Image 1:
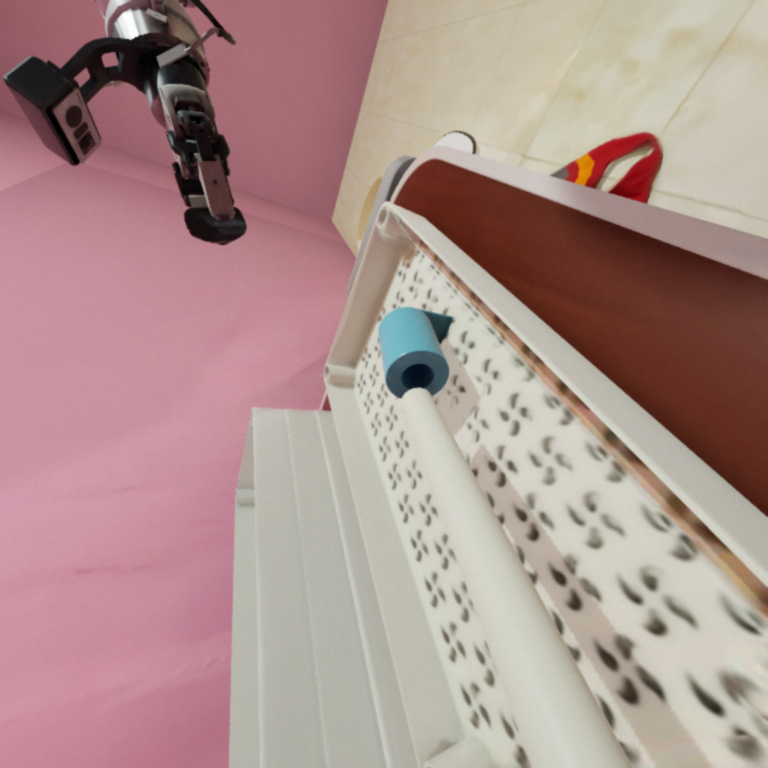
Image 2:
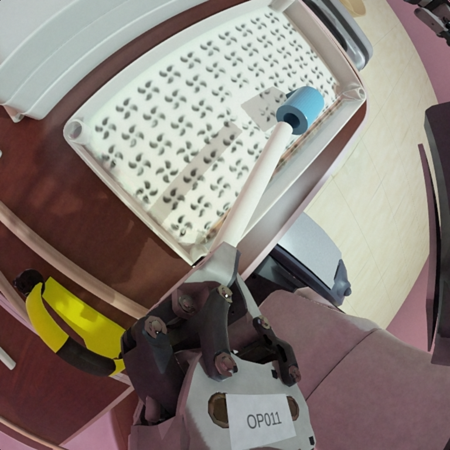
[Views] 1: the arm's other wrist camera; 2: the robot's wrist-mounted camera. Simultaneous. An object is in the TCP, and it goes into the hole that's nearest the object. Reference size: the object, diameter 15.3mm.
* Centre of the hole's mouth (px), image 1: (417, 377)
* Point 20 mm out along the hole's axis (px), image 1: (424, 403)
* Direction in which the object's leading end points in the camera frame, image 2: [0.46, -0.87, 0.20]
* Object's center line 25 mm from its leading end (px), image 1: (430, 434)
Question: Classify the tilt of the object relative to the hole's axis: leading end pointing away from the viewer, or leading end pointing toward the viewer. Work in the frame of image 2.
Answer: Toward
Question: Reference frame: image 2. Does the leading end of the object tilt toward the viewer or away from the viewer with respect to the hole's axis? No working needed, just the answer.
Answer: Toward
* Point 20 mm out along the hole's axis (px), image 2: (281, 131)
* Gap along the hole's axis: 18 mm
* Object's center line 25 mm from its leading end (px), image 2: (274, 148)
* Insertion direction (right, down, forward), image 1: [-0.09, -0.64, 0.77]
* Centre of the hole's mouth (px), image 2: (291, 120)
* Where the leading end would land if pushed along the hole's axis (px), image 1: (410, 378)
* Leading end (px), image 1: (416, 401)
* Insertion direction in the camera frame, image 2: [0.59, -0.76, 0.27]
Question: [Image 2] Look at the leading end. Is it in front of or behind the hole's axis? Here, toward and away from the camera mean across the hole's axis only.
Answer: In front
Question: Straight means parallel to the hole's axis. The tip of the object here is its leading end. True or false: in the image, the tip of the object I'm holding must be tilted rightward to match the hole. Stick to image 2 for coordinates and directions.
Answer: True
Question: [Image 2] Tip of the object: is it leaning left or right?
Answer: Left.
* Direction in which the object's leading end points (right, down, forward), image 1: [-0.15, -0.49, 0.86]
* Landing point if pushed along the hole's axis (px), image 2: (292, 118)
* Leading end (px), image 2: (284, 128)
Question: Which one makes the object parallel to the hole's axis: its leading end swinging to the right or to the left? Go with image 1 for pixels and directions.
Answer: Right
